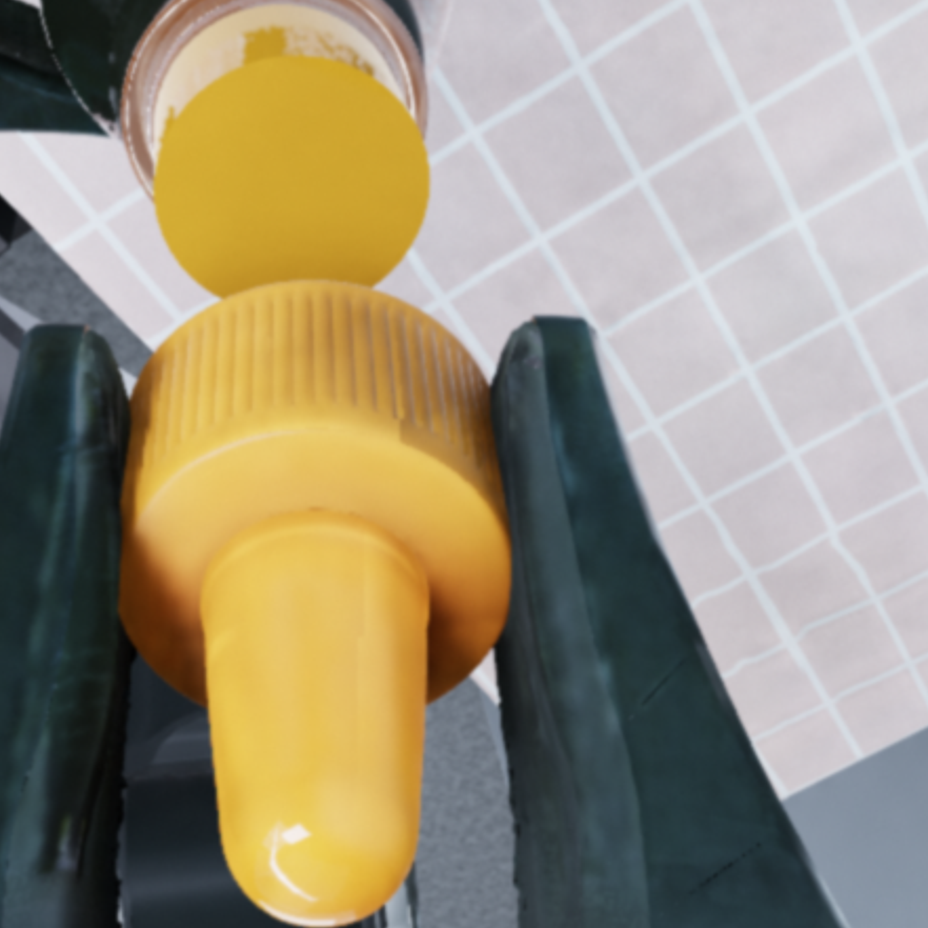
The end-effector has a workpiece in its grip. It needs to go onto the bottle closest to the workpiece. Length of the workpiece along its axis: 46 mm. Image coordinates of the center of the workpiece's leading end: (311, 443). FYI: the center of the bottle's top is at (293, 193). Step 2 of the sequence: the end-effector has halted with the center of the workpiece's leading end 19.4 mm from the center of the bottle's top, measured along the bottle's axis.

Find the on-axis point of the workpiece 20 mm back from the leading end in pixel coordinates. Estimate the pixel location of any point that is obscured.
(313, 598)
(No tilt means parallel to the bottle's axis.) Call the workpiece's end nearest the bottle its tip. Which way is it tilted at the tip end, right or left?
right
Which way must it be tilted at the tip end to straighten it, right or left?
left
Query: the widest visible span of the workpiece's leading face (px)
372 px
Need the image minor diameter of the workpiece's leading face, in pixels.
308 px
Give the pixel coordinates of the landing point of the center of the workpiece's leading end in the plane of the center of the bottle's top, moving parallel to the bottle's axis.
(292, 332)
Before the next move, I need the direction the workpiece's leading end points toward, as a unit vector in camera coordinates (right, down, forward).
[0.00, -0.56, 0.83]
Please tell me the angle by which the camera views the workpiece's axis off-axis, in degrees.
34°
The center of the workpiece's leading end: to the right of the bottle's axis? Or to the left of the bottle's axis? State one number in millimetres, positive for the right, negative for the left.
-2.5
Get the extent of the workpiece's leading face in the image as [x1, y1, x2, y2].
[125, 276, 497, 586]
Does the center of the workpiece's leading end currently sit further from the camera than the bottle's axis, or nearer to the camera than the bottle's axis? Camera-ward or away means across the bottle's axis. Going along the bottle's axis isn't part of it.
Further
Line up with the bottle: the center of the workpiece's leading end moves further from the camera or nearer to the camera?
Nearer
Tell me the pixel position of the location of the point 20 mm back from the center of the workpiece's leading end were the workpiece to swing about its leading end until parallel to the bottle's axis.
(337, 597)
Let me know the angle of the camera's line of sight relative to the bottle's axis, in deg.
24°
